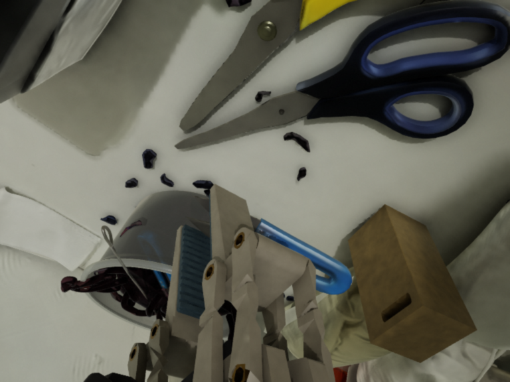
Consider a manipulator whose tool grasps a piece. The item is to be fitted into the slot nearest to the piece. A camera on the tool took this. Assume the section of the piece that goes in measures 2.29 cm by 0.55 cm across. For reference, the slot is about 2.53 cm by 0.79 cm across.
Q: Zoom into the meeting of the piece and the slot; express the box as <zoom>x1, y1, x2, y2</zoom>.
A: <zoom>290, 212, 460, 382</zoom>
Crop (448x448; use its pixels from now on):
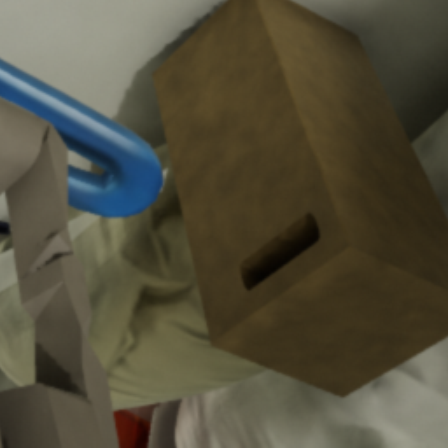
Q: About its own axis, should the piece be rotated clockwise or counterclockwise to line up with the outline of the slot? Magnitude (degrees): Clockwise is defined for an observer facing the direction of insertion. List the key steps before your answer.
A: Across its leading end, its midline runs from [139, 211] to [167, 180]
Matched to the slot, that would run from [138, 208] to [168, 183]
So it's rolled about 11° counterclockwise
Answer: Clockwise, 11°
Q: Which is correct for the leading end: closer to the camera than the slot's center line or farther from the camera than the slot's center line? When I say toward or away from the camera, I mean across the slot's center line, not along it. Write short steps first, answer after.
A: Leading end at [153, 196], slot at [278, 252]
Gap along the axis ≈ 34.5 mm
Pushed straight in, it lands at [270, 247]
Its miss has a component of 9.1 px farther from the camera
Scale that way ≈ 3.04 px/mm
Offset = 9.1 / 3.04 = 3.0 mm
Answer: Farther
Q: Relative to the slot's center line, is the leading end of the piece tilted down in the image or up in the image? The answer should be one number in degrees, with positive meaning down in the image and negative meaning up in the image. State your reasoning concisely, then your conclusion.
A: Leading end at [153, 196]
20 mm back along its center line: [82, 159]
If it were straight, that would be at [81, 164]
The difference has a component of 5.7 px up in the image
At about 4.5 px/mm, that's 5.7 / 4.5 = 1.3 mm
Its tail end leans asin(1.3 / 20) = 4° that way, so its leading end points down in the image
Answer: 4
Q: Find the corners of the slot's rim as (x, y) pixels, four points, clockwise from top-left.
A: [238, 264], [312, 209], [322, 238], [245, 293]
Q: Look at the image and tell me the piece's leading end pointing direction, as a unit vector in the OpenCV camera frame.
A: [0.85, 0.47, 0.21]
